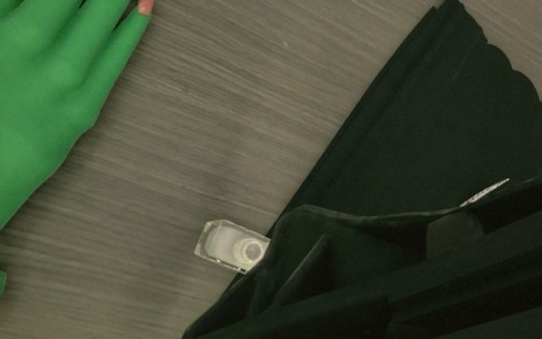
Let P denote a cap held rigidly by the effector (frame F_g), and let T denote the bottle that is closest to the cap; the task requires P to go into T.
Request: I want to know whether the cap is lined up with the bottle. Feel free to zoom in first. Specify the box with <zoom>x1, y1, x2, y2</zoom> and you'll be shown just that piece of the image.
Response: <zoom>210, 200, 310, 300</zoom>
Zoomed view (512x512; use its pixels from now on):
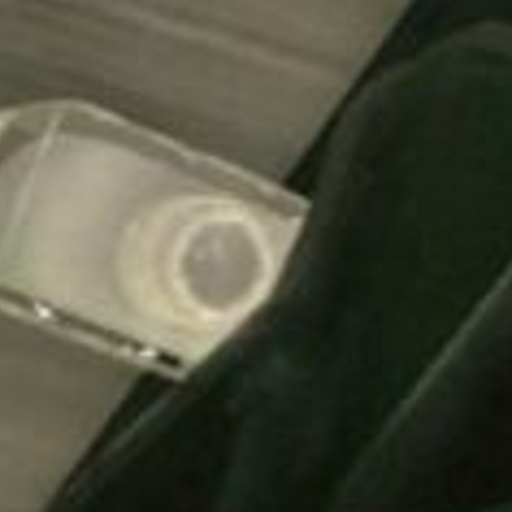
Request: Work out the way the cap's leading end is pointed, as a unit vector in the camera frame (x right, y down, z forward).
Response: [-0.55, 0.09, 0.83]
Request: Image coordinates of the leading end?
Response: (274, 234)
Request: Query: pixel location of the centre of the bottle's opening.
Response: (222, 264)
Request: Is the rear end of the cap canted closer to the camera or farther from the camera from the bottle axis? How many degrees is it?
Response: Unclear from this view: somewhere between 2° closer and 38° farther. I'd look again from closer, or from another side.
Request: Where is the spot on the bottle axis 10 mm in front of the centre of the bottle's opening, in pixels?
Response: (263, 270)
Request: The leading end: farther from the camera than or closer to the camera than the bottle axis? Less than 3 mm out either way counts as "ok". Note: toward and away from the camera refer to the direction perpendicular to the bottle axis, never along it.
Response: farther
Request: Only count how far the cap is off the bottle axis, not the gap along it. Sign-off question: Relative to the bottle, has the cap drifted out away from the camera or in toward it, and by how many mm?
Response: Out away from the camera, 4.0 mm
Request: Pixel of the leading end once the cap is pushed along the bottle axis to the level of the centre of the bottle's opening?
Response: (268, 234)
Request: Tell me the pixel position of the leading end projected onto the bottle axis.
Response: (228, 265)
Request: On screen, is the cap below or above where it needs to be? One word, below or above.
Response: above
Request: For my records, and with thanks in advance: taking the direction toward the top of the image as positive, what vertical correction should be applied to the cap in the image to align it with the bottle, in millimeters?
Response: -3.1 mm
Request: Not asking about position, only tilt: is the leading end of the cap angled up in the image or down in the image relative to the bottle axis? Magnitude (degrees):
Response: Can't tell exactly from this view: probably between 7° up and 30° down. A closer look or another angle would help.
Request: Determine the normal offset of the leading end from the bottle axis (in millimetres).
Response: 5.1
